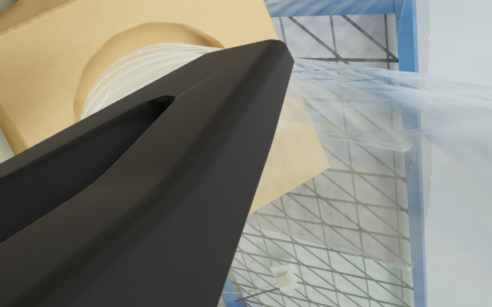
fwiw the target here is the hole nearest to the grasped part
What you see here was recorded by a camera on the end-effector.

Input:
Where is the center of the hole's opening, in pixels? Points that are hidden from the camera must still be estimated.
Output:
(166, 112)

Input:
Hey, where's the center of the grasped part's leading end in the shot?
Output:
(170, 130)

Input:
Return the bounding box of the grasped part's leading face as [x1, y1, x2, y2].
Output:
[79, 43, 249, 209]

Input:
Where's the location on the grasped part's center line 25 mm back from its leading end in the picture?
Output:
(193, 154)

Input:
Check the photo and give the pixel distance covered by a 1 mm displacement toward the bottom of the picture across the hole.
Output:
2.7

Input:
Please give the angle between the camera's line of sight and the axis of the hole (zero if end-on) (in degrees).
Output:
14

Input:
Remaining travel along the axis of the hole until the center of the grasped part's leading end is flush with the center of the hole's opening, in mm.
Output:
Unclear from nearly end-on: probably 12 to 32 mm. A look from the side would help.

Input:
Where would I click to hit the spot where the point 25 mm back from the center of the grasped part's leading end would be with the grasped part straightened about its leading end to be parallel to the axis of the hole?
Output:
(186, 148)

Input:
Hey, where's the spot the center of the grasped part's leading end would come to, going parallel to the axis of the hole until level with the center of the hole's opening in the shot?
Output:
(160, 120)

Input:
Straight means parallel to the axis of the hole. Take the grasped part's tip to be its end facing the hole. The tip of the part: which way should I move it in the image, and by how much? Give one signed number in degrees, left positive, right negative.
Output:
-4°

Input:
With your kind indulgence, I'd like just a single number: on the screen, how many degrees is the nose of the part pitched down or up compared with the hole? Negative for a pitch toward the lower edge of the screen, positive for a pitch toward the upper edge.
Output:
+5°

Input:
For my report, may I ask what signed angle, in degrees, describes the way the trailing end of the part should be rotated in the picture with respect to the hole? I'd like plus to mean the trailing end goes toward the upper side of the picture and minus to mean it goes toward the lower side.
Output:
+5°

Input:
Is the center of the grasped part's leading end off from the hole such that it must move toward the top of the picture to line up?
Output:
Yes
